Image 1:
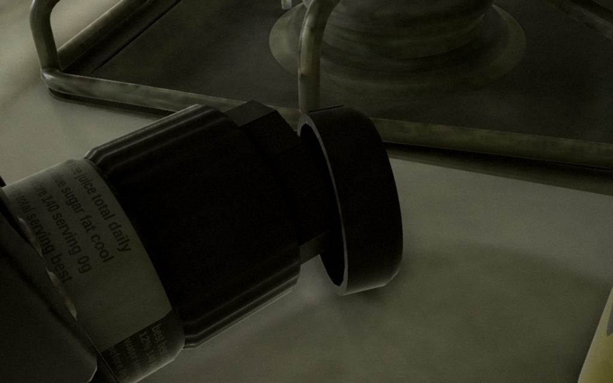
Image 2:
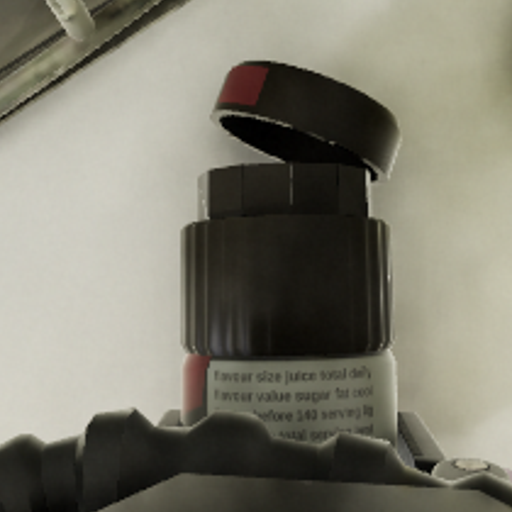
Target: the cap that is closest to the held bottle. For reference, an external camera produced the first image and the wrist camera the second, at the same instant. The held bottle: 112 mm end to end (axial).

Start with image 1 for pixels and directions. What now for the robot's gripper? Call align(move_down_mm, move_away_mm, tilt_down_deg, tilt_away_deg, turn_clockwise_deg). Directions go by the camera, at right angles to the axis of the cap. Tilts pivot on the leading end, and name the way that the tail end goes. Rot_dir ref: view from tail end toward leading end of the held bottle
align(7.3, 5.9, -15, 16, 0)
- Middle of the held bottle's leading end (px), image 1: (282, 178)
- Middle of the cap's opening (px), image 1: (320, 204)
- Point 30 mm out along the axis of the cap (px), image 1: (187, 232)
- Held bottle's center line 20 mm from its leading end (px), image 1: (200, 219)
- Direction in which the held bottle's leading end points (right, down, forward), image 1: [0.81, -0.43, 0.41]
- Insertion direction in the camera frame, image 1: [0.97, -0.20, 0.17]
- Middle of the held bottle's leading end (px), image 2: (284, 175)
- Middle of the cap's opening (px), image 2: (297, 150)
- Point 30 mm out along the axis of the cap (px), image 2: (249, 279)
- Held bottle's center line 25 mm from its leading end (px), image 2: (287, 298)
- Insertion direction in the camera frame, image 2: [0.35, -0.92, 0.17]
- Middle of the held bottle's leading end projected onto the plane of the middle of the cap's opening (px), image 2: (298, 140)
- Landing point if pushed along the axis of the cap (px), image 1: (318, 171)
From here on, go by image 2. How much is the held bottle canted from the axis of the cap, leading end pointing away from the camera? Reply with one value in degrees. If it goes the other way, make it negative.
0
